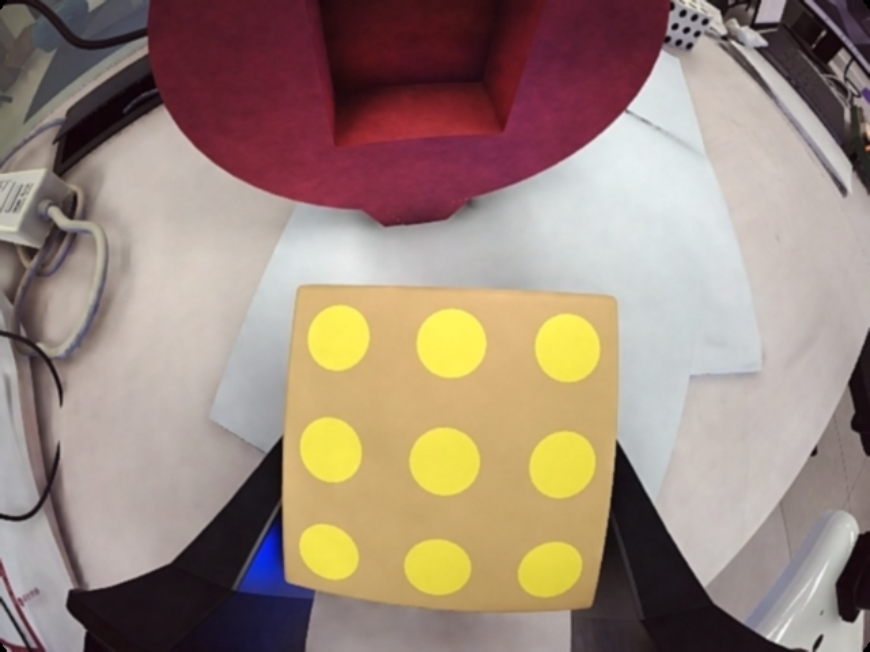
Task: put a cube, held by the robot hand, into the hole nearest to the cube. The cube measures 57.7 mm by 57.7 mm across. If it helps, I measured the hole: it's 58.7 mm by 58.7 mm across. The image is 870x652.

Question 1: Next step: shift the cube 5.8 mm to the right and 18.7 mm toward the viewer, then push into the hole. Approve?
Not yet. Tilt the cube's rear end 13° to the right and 2° toward the viewer, pivoting on its leading end. Roll it 9° clockwise, as seen from its rear end. Then make that move, and push it straight in.

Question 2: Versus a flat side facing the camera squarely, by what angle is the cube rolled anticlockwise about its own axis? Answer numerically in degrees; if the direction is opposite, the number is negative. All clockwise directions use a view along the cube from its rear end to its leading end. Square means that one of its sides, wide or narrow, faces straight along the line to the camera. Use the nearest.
2
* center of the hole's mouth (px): (425, 70)
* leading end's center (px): (458, 318)
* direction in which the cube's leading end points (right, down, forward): [0.06, -0.98, 0.17]

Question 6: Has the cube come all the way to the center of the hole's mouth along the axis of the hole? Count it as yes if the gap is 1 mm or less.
no
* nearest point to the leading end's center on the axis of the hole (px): (480, 289)
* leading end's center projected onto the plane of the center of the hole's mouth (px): (417, 117)
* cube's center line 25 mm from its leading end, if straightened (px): (477, 422)
